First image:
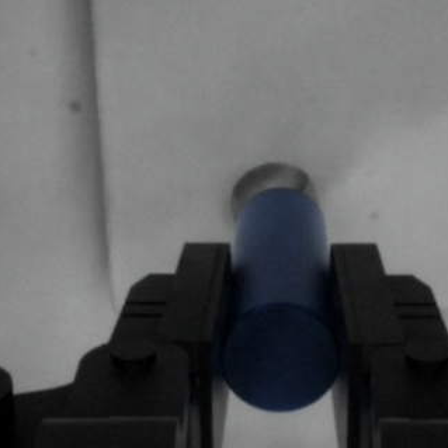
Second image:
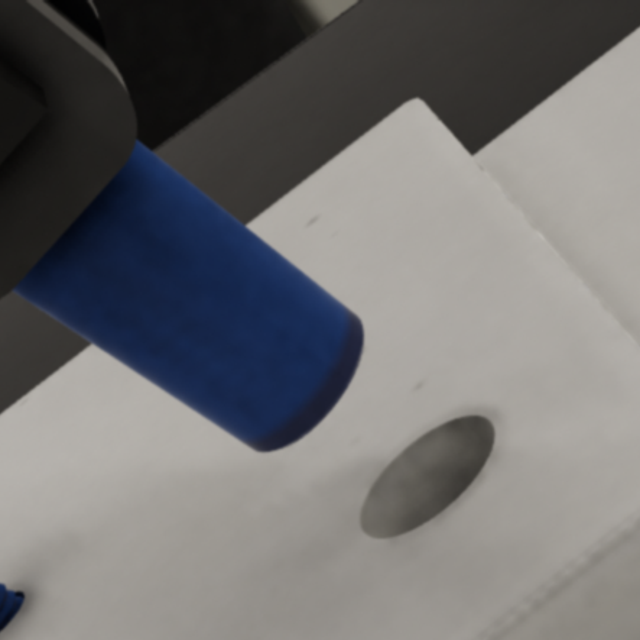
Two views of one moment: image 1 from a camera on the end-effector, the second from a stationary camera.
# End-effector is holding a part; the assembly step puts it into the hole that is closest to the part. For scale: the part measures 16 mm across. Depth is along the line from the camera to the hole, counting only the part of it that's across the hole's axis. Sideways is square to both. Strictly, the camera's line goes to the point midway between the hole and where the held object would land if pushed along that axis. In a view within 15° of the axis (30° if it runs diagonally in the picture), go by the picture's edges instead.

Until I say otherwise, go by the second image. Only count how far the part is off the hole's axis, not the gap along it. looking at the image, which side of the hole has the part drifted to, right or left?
left

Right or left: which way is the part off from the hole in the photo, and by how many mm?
Left, 1.9 mm

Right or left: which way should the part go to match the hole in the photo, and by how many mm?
Right, 1.9 mm

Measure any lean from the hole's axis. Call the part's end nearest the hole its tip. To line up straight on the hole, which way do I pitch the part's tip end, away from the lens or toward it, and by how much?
Toward the lens, 4°

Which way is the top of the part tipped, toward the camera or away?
toward

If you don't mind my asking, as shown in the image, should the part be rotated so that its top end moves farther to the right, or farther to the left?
Its top end should move 9° farther to the right.

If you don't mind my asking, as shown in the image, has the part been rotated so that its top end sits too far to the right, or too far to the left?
Its top end sits 9° too far to the left.

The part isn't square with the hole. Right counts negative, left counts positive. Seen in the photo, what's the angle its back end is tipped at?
9°
